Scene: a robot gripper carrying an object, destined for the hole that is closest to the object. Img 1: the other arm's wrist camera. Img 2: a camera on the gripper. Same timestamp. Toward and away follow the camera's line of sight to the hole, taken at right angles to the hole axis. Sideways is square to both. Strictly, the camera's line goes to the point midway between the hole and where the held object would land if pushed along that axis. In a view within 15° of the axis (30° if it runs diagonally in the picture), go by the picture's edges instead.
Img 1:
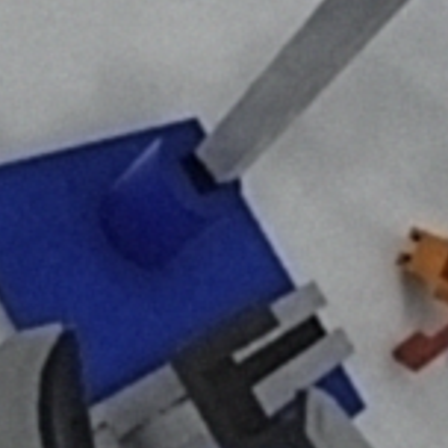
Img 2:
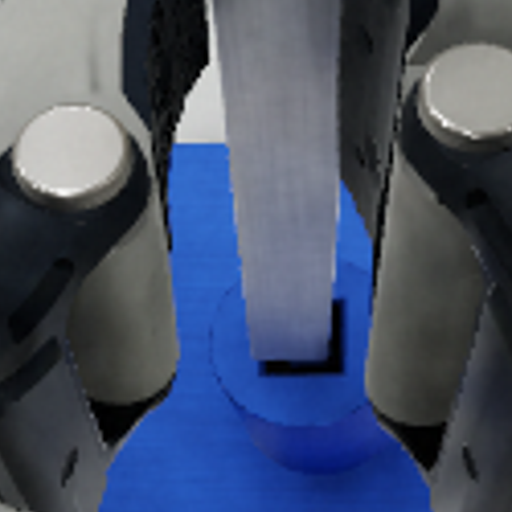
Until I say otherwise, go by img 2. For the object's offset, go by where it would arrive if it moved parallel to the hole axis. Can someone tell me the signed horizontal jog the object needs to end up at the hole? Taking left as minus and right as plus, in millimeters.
+1.7 mm
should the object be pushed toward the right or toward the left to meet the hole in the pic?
toward the right
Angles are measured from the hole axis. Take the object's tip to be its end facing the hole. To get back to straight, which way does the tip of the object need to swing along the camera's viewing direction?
Toward the camera
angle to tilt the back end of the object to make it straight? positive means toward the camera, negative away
-4°
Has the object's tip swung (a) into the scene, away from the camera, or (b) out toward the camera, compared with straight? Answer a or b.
a
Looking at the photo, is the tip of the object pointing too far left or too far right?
It's pointing too far left.
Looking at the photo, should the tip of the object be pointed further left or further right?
It should be pointed further right.
